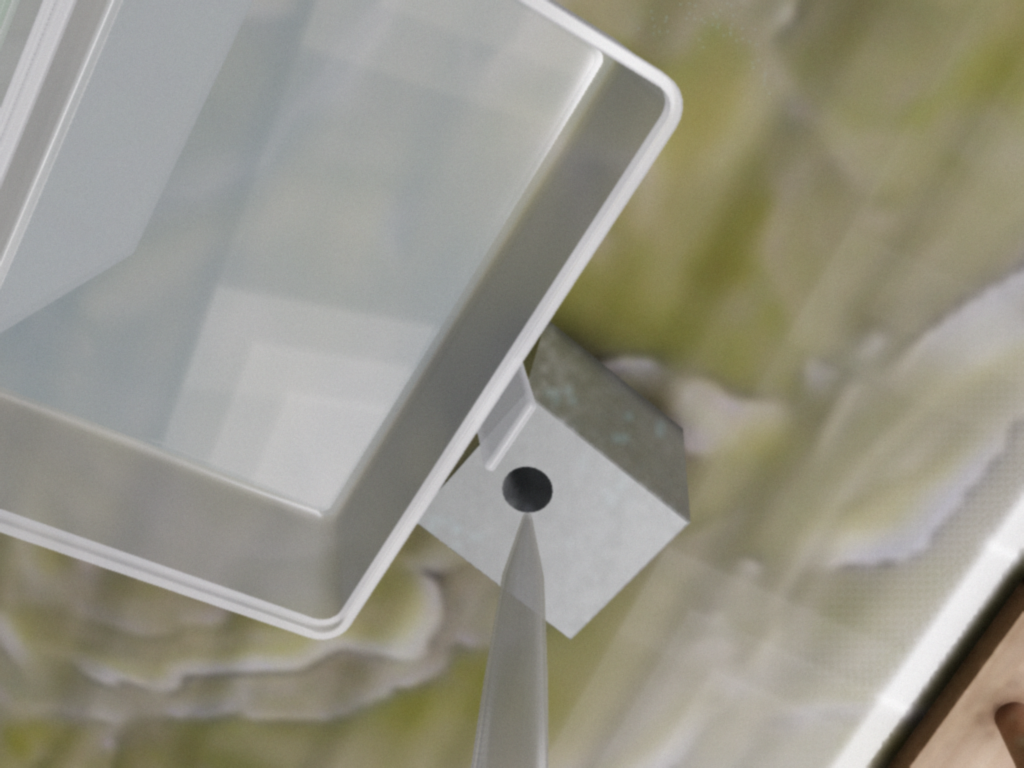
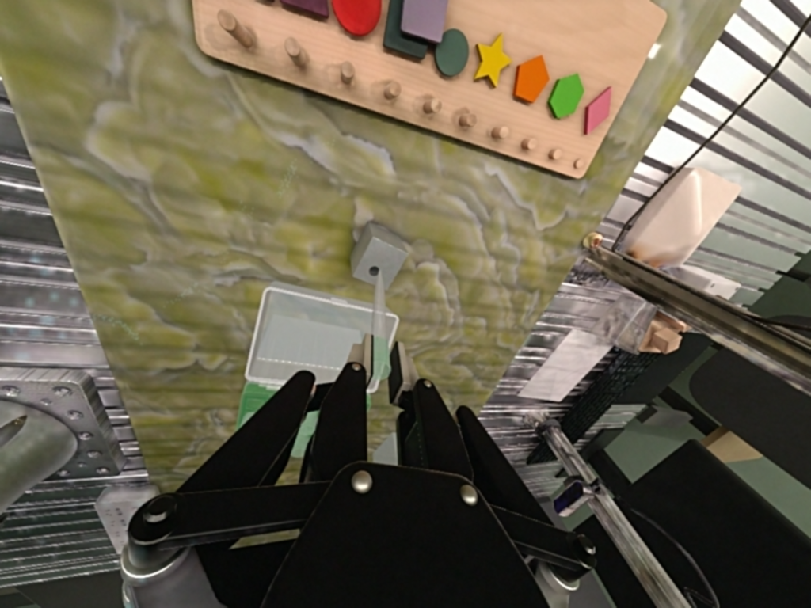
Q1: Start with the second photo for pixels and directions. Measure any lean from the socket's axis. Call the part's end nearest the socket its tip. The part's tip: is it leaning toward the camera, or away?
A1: away

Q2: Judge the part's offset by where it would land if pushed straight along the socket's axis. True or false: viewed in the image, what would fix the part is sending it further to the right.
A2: False

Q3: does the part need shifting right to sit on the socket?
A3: no

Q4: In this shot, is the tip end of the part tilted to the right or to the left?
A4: It's tilted to the right.

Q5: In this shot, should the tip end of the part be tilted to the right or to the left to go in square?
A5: It should be tilted to the left.
